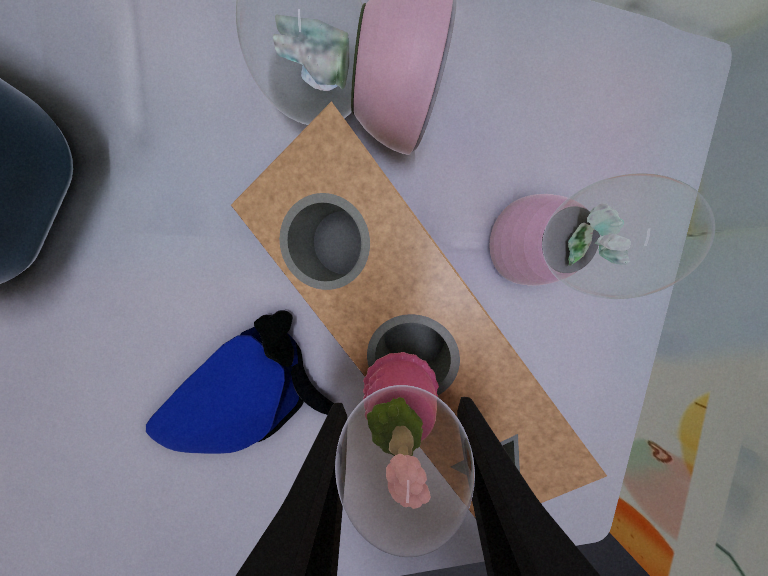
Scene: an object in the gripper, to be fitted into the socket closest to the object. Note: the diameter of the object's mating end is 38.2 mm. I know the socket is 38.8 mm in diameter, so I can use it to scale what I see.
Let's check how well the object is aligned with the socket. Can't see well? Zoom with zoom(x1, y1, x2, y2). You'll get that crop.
zoom(260, 236, 600, 576)
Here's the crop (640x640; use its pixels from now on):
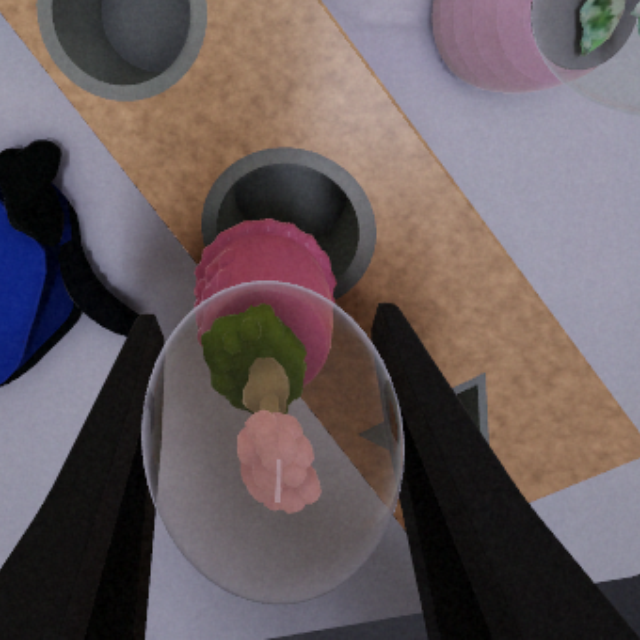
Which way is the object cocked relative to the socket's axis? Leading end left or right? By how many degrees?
6.1° left
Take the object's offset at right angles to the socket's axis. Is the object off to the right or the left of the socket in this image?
The left
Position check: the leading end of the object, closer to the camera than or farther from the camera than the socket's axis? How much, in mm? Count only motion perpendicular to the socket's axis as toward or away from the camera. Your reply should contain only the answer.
13.4 mm farther
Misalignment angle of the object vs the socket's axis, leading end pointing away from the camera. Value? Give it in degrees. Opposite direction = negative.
1.2
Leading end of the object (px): [264, 280]
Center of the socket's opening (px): [286, 231]
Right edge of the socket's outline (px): [358, 242]
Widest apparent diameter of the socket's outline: 143 px
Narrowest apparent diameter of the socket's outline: 130 px
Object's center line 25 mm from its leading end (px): [266, 345]
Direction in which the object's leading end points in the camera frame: [0.04, -0.17, 0.99]
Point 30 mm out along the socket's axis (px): [280, 297]
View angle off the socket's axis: 26.4°
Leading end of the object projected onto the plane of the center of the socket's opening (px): [265, 272]
